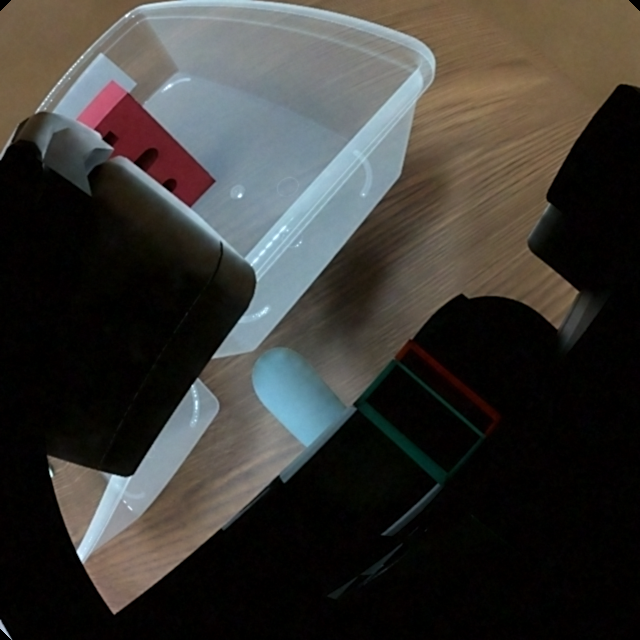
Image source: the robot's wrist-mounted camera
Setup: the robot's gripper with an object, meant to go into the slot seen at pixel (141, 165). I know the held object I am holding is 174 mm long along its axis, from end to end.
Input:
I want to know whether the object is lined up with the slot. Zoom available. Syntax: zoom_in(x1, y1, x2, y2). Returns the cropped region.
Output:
zoom_in(40, 120, 410, 490)
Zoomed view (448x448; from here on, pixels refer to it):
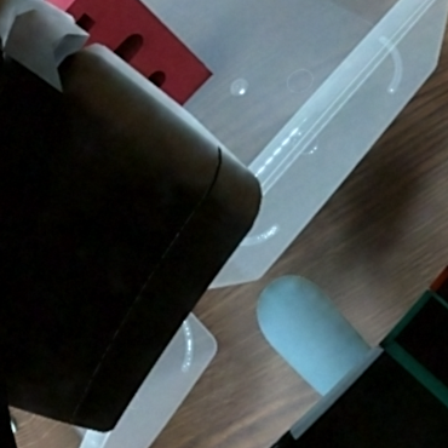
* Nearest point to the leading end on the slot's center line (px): (302, 263)
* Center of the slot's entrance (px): (123, 54)
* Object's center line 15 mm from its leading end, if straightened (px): (301, 323)
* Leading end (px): (268, 285)
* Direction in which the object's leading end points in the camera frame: [-0.68, -0.68, 0.27]
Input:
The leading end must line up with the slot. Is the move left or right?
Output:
Right
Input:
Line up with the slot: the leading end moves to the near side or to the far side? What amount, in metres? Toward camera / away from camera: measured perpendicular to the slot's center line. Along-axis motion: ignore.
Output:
0.0083 m to the far side
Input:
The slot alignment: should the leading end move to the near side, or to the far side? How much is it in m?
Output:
0.0083 m to the far side
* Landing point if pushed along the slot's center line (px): (95, 61)
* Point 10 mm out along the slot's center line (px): (130, 63)
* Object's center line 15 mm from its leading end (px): (301, 322)
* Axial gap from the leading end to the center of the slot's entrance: 0.1406 m
